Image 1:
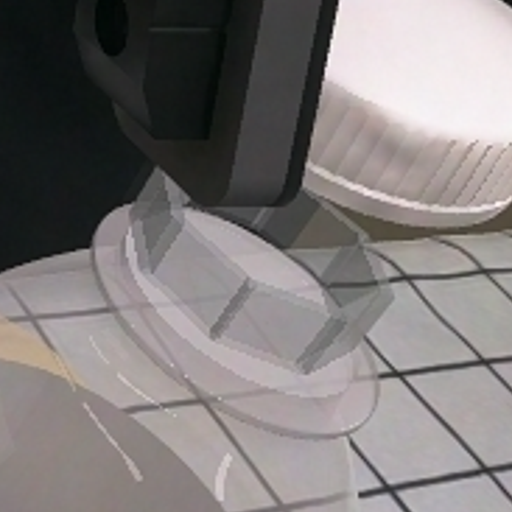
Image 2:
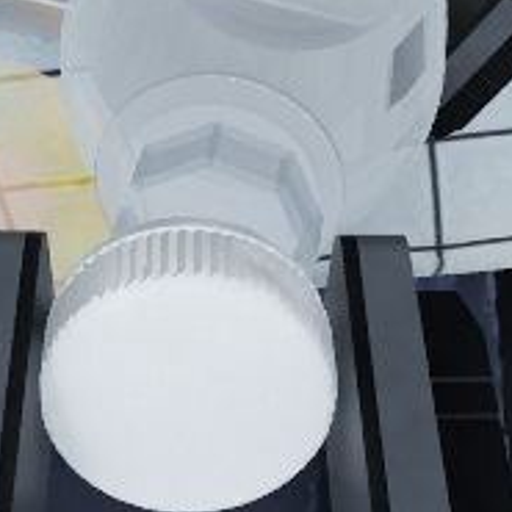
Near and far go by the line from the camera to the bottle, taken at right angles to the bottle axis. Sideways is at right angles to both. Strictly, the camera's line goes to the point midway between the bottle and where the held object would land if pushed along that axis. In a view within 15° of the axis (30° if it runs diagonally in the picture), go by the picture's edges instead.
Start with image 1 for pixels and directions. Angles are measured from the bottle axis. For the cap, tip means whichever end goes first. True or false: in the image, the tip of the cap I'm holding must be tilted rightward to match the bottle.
False

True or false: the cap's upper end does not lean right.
true

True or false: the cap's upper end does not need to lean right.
false

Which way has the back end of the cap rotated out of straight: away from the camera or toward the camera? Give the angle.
Toward the camera, 9°

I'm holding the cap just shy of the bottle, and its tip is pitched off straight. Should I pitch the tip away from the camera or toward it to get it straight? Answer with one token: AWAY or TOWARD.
TOWARD

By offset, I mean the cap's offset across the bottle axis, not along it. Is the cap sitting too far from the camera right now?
Yes
